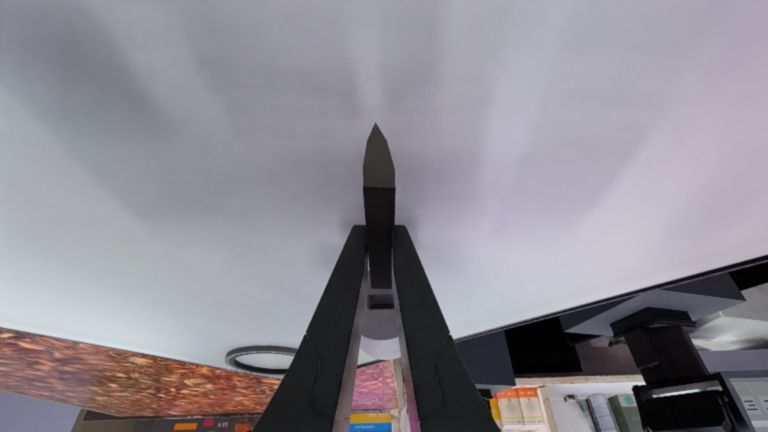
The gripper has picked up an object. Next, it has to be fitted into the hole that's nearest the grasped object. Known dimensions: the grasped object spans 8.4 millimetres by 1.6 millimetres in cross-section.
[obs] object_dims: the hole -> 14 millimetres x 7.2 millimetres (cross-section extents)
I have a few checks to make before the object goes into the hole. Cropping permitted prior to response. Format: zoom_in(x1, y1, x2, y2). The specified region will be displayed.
zoom_in(320, 220, 450, 350)
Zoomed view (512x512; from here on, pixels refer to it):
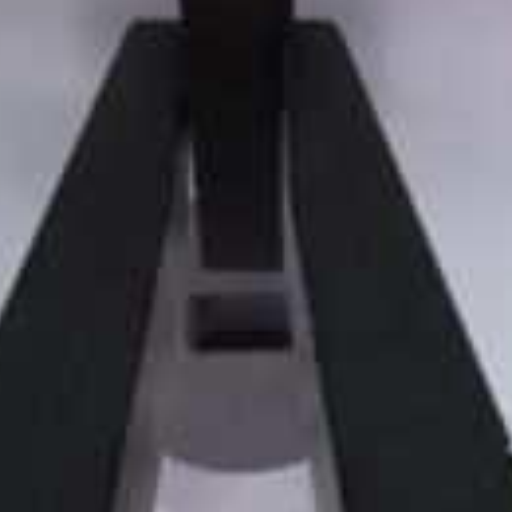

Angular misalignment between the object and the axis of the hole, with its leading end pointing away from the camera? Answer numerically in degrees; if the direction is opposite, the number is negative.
1

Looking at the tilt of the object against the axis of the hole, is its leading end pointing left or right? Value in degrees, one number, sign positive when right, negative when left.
-4

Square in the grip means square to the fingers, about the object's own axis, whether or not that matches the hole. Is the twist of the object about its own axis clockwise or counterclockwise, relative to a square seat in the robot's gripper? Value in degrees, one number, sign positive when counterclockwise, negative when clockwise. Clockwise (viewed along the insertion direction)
-2

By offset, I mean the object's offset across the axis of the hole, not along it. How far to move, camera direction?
4.5 mm away from the camera.

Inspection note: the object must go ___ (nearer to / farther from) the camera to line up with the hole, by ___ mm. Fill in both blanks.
Farther from, 4.5 mm
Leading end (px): (242, 265)
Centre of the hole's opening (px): (245, 321)
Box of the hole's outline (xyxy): [184, 290, 306, 353]
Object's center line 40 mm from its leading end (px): (238, 41)
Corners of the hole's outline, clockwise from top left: (185, 294), (304, 290), (306, 349), (184, 353)
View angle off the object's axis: 25°
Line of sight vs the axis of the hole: 23°
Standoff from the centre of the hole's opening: 23.9 mm
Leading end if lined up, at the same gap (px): (228, 226)
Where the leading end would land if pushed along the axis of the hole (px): (258, 356)
